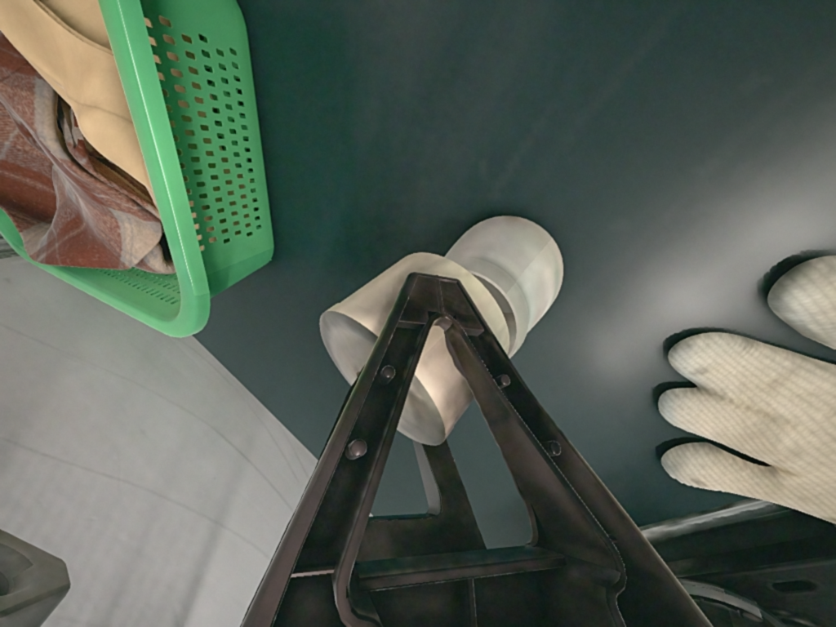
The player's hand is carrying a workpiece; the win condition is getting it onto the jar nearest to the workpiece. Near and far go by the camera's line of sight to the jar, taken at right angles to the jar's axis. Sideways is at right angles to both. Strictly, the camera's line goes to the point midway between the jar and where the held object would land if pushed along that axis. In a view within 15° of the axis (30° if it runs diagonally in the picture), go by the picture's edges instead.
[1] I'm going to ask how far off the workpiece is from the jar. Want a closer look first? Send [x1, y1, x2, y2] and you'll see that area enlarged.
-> [280, 180, 560, 460]
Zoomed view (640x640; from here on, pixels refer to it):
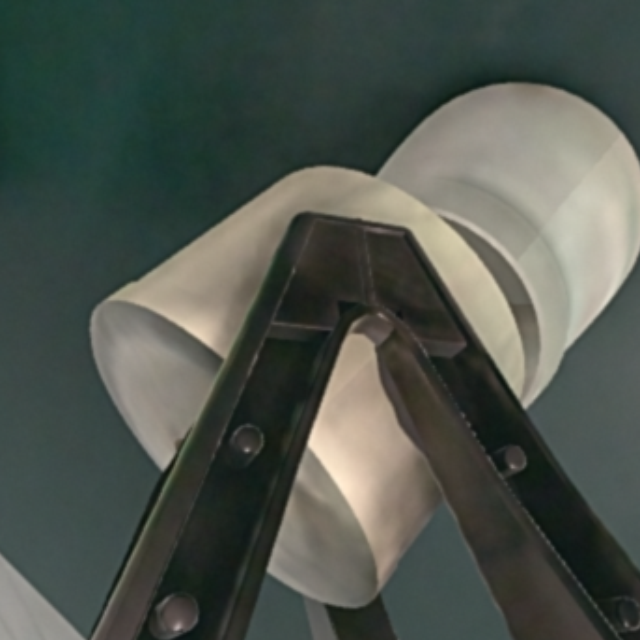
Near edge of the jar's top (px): [498, 238]
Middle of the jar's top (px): [409, 332]

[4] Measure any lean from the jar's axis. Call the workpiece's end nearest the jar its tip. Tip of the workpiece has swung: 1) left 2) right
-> 2

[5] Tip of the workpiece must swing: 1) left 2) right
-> 1

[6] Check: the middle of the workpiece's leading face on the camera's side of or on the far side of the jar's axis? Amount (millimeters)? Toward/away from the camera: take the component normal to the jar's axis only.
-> Camera's side, 5.8 mm

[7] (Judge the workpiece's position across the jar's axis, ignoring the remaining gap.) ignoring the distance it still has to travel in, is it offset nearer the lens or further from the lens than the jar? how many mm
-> nearer the lens, 5.8 mm
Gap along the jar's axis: 11.3 mm
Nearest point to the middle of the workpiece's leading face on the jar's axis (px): [384, 361]
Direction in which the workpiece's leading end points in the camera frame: [0.64, -0.57, 0.51]

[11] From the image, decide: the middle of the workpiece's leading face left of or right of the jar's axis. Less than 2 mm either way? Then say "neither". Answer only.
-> Left

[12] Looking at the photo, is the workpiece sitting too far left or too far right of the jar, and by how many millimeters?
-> Too far left, 6.2 mm
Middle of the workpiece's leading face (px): [376, 312]

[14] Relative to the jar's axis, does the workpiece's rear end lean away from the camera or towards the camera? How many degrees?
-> Away, 23°

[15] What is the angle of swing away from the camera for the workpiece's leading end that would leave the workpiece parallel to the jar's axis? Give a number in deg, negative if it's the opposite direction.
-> 23
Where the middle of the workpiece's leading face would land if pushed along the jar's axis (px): [401, 287]
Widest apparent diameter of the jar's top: 274 px
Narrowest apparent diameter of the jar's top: 231 px
